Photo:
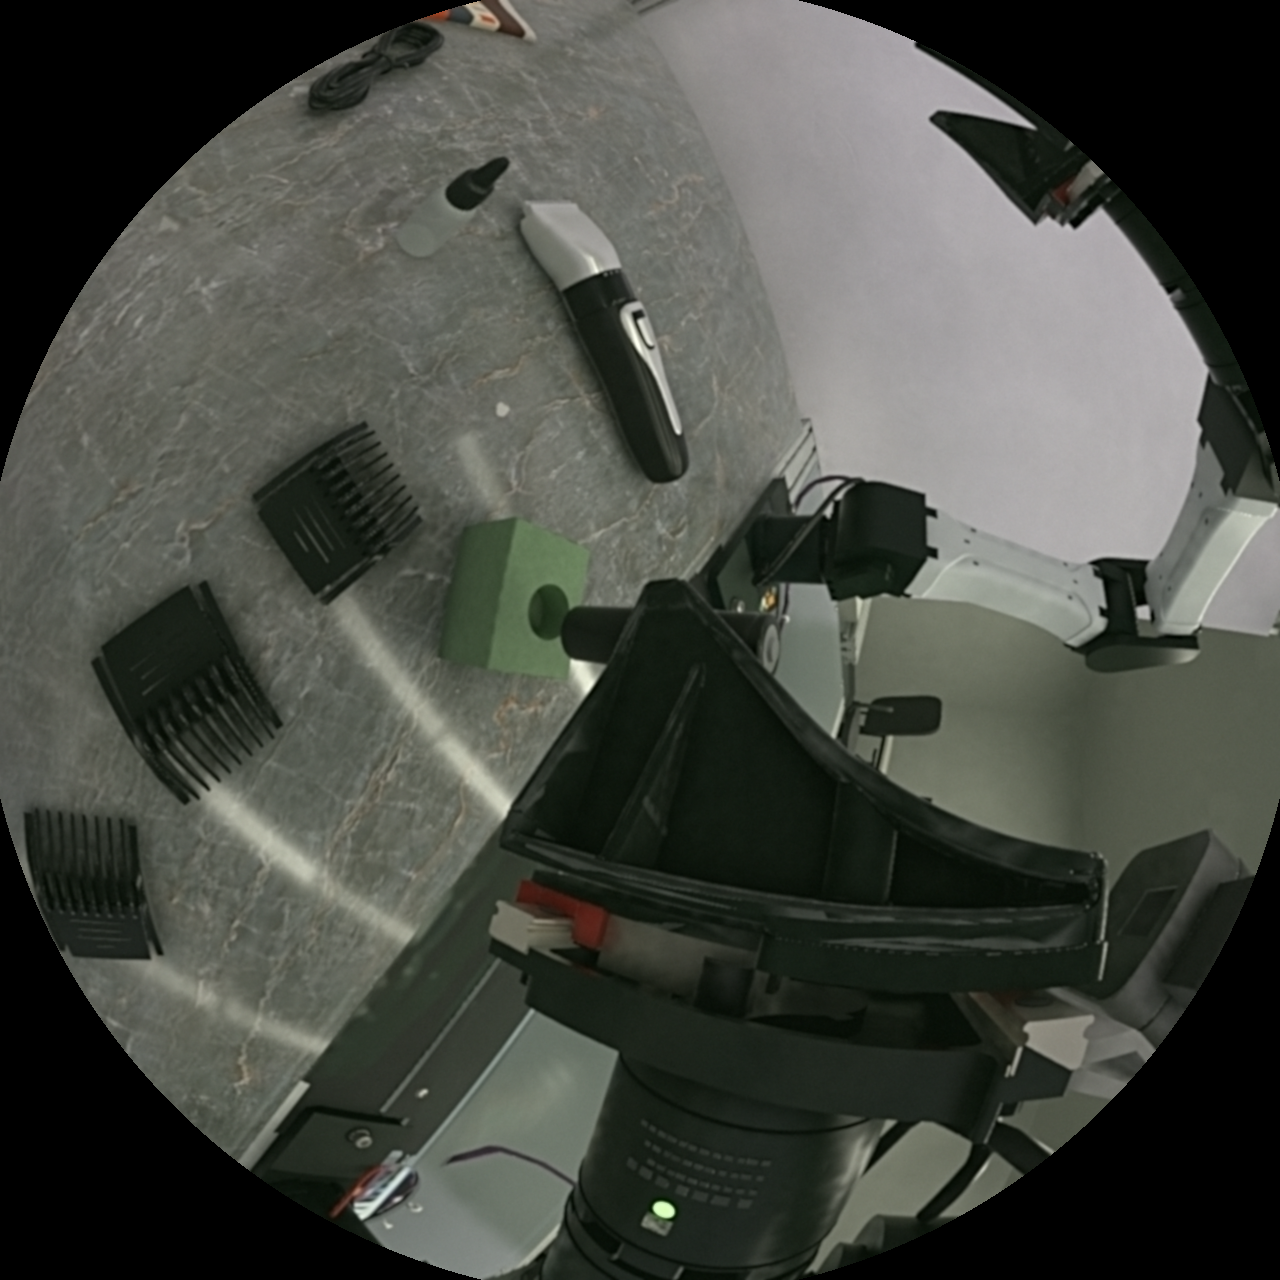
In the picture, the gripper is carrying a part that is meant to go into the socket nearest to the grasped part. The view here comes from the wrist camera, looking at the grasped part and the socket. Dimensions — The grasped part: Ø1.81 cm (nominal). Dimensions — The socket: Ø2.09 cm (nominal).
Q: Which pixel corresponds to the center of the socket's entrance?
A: (549, 612)
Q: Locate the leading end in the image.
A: (578, 633)
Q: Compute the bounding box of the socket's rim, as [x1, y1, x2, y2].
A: [527, 583, 569, 640]
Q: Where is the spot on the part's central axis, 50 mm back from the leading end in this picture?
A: (719, 645)
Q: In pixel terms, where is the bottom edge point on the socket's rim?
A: (547, 640)
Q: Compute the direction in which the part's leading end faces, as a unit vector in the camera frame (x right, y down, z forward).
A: [-0.82, -0.07, 0.56]
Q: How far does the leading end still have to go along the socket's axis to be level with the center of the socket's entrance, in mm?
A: 20.9 mm
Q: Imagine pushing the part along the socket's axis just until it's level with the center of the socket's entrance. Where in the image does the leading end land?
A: (536, 628)
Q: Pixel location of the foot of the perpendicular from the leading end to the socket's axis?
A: (591, 614)
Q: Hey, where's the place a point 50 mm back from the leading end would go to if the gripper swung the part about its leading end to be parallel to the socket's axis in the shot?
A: (717, 646)
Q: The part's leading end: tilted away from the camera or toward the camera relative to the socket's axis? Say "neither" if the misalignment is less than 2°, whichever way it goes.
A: neither
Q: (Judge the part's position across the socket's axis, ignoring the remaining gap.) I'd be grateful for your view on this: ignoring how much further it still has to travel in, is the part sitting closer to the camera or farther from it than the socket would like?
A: closer
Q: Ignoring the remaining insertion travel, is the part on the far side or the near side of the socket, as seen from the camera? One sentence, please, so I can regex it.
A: It is on the near side.
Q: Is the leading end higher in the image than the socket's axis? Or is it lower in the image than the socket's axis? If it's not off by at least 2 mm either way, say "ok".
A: lower
